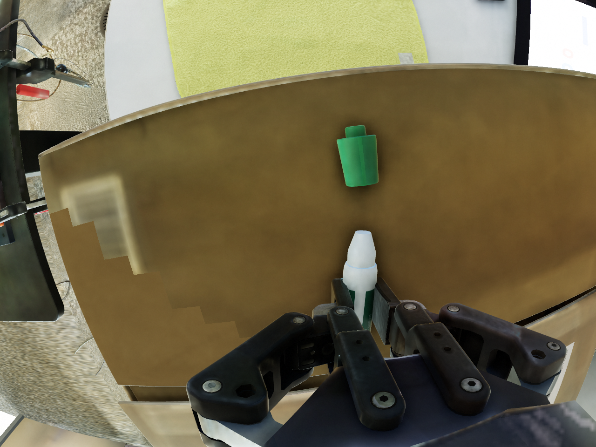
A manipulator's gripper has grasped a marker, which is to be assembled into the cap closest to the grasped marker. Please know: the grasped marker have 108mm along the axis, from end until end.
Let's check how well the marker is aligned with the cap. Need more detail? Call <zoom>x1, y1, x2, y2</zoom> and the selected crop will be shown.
<zoom>260, 170, 420, 330</zoom>
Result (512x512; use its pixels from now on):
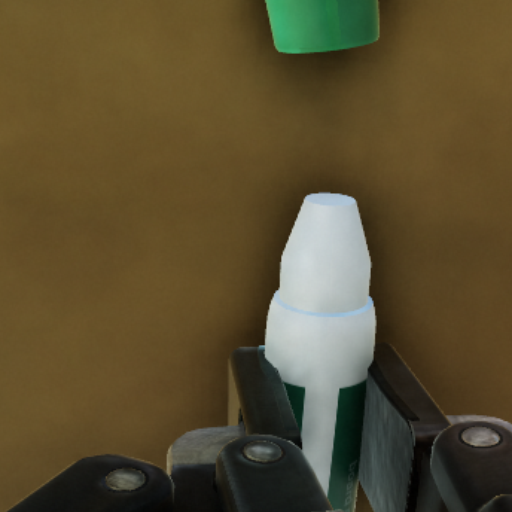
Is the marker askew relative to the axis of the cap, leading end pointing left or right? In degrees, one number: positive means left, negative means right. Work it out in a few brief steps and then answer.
Leading end at (330, 199)
30 mm back along its center line: (316, 374)
If it were straight, that would be at (345, 371)
The difference has a component of 28.4 px left
At about 6.0 px/mm, that's 28.4 / 6.0 = 4.7 mm
Its back end leans asin(4.7 / 30) = 9° that way, so its leading end points right
=> -9
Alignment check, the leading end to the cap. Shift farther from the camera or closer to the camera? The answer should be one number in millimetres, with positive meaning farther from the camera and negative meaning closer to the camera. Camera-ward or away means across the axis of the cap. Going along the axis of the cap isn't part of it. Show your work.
Leading end at (330, 199), cap at (327, 43)
Gap along the axis ≈ 24.0 mm
Pushed straight in, it lands at (313, 47)
Its miss has a component of 2.1 px closer to the camera
Scale that way ≈ 0.87 px/mm
Offset = 2.1 / 0.87 = 2.4 mm
=> 2.4
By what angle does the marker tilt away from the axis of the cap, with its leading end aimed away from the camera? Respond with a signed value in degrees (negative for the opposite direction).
2
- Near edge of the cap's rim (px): (328, 50)
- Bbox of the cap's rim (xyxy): [280, 36, 374, 52]
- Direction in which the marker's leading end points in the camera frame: [0.01, -0.97, -0.23]
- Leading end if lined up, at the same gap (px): (343, 193)
